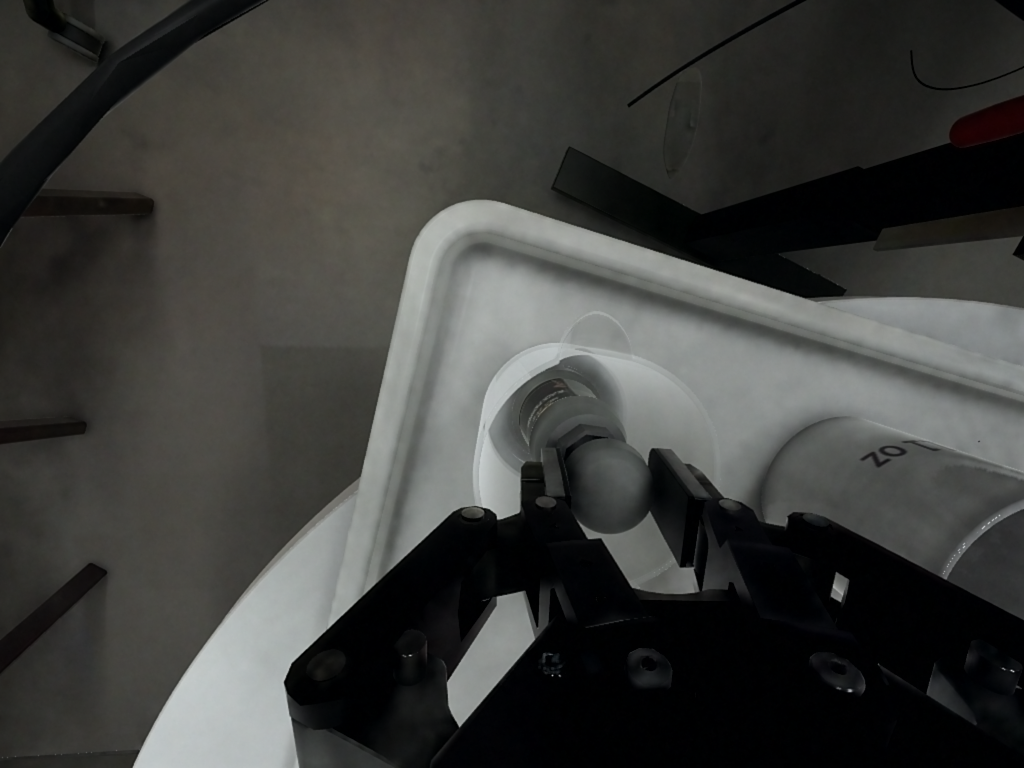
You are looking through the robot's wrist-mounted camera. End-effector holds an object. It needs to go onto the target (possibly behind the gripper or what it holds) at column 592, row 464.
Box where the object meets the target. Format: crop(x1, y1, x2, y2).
crop(490, 370, 670, 550)
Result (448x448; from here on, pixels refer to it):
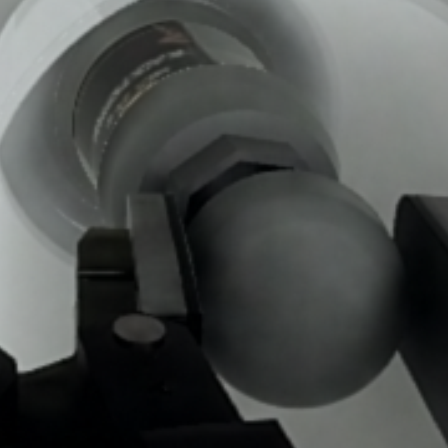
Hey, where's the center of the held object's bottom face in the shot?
(286, 282)
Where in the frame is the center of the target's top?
(254, 234)
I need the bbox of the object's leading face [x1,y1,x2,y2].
[173, 170, 398, 391]
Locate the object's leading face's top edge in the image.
(287, 170)
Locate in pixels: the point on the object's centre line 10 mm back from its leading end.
(300, 303)
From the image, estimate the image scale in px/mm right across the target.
7.0
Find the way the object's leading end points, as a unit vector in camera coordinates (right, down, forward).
[0.00, -0.07, 1.00]
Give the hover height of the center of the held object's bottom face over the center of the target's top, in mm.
5.1
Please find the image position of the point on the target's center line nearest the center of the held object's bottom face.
(263, 247)
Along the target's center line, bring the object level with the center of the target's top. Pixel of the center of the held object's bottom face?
(276, 267)
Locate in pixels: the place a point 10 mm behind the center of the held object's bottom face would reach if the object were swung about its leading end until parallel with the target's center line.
(307, 313)
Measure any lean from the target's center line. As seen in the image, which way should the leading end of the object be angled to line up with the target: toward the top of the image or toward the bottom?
top
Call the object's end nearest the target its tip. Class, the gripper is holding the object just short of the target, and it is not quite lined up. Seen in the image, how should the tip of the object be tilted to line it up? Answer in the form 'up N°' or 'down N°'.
up 7°
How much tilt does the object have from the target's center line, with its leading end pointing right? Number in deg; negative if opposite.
5
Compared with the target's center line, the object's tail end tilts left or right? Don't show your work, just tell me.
Left
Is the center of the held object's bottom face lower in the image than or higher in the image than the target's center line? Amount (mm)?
5.1 mm lower
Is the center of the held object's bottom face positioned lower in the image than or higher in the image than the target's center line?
Lower
